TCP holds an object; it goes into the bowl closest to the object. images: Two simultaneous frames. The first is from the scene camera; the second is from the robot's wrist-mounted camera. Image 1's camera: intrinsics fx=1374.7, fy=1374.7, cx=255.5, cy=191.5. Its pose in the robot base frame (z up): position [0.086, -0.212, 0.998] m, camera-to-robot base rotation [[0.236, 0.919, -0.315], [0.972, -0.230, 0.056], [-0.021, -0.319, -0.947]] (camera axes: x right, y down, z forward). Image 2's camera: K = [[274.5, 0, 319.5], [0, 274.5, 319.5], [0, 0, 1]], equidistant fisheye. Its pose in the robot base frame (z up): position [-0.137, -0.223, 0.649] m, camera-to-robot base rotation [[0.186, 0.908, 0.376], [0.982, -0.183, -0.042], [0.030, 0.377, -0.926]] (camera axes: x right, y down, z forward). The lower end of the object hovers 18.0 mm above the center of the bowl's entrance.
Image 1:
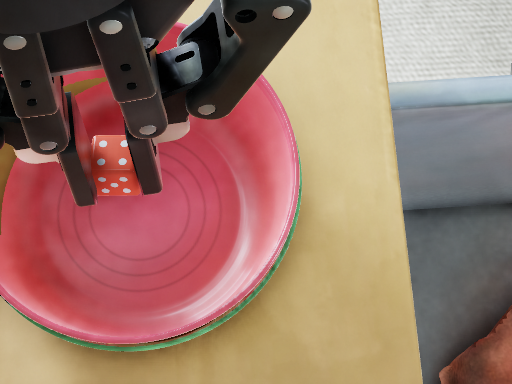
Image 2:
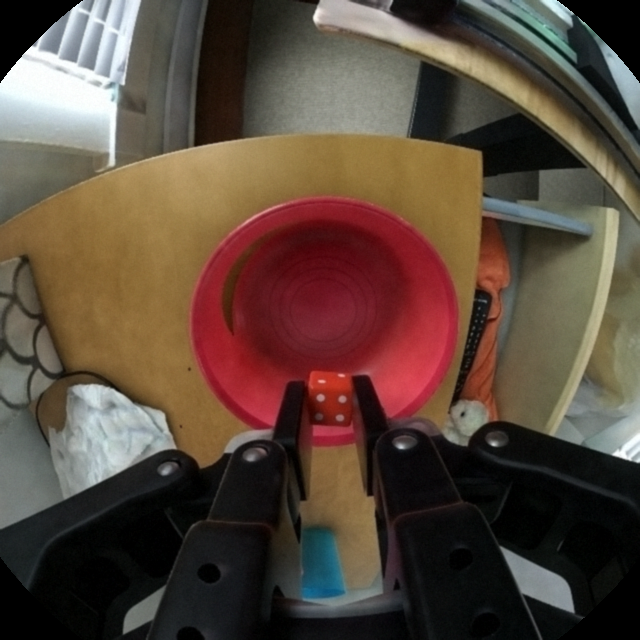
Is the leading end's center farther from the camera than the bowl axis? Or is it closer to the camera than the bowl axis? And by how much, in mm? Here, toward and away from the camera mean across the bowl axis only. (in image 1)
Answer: Closer, 7.8 mm
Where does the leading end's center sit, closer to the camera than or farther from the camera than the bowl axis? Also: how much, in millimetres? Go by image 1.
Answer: Closer, 7.8 mm
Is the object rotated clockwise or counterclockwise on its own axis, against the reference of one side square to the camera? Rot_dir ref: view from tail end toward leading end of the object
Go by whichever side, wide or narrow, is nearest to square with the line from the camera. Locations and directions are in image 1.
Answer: Clockwise
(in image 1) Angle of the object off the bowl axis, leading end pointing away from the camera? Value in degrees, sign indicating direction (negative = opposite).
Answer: -13.4
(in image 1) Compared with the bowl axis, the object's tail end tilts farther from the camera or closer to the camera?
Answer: Farther
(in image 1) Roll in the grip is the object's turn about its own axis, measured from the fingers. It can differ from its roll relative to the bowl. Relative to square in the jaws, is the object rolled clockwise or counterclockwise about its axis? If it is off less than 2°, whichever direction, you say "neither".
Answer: Clockwise
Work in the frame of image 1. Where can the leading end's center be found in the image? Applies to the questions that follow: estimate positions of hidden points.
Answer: (120, 177)
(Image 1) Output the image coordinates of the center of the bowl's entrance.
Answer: (126, 172)
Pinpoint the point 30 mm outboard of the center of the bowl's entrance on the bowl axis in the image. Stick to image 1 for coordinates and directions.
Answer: (116, 141)
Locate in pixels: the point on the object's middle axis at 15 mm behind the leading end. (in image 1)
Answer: (113, 153)
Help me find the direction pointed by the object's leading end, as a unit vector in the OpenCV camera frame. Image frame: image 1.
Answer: [0.07, 0.53, 0.85]
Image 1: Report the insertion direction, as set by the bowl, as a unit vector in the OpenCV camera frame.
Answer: [0.02, 0.32, 0.95]
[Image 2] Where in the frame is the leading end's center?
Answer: (329, 389)
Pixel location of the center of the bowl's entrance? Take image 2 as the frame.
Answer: (328, 348)
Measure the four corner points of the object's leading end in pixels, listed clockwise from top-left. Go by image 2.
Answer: (310, 369), (351, 372), (347, 408), (308, 406)
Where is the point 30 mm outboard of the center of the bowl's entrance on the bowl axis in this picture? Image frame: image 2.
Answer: (333, 391)
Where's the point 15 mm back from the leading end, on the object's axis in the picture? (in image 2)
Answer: (330, 407)
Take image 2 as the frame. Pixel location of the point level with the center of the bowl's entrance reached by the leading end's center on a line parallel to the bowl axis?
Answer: (327, 364)
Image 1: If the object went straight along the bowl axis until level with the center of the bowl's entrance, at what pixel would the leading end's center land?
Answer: (126, 195)
